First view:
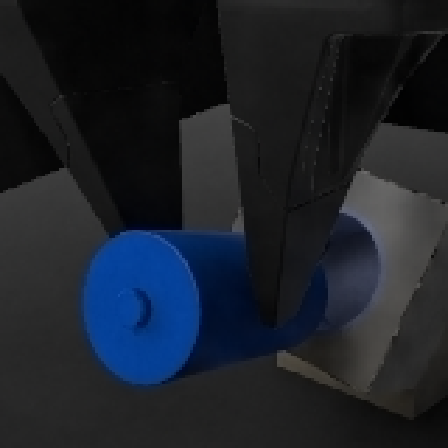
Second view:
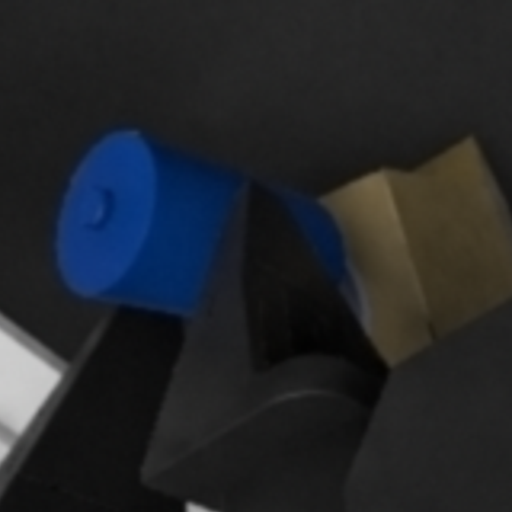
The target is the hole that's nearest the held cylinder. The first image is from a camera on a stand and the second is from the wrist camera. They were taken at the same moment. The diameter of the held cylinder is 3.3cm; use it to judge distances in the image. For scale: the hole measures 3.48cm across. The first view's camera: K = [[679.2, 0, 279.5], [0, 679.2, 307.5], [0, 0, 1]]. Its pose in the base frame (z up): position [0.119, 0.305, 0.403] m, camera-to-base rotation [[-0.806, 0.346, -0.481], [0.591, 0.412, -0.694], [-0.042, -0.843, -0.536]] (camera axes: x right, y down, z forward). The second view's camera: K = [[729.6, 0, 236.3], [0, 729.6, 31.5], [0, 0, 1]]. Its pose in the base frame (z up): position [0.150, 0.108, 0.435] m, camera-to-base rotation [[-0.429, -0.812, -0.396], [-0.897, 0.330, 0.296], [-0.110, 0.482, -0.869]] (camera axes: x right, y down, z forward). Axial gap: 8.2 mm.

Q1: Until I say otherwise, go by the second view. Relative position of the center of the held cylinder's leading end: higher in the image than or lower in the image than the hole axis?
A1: Higher

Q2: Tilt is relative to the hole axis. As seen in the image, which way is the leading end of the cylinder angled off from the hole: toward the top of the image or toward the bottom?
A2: bottom

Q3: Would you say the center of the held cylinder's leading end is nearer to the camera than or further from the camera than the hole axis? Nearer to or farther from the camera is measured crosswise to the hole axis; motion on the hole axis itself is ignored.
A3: Nearer

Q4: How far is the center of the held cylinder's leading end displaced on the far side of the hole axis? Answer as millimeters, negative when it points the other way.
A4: -3.4

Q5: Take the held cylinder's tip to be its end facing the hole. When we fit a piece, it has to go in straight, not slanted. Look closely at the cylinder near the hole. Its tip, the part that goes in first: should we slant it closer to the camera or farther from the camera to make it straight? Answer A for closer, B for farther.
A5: B

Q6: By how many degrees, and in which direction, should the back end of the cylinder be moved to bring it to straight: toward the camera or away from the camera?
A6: 2°, toward the camera

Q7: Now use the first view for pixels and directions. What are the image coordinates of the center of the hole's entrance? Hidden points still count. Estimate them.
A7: (321, 269)

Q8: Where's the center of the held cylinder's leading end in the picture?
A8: (276, 292)

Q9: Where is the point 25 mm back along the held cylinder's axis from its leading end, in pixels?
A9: (226, 298)

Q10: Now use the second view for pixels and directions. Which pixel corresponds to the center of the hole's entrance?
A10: (306, 314)

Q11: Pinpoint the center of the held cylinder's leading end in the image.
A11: (293, 263)

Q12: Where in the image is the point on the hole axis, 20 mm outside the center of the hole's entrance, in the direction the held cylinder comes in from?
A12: (252, 317)

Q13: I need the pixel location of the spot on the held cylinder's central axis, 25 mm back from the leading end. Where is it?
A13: (221, 242)

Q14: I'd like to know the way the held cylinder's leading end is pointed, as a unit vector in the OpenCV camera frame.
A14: [0.71, 0.38, 0.60]

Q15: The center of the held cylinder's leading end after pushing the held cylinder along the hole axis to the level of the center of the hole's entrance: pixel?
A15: (314, 263)

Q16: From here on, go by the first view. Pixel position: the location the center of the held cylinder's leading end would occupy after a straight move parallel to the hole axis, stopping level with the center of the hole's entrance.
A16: (288, 294)
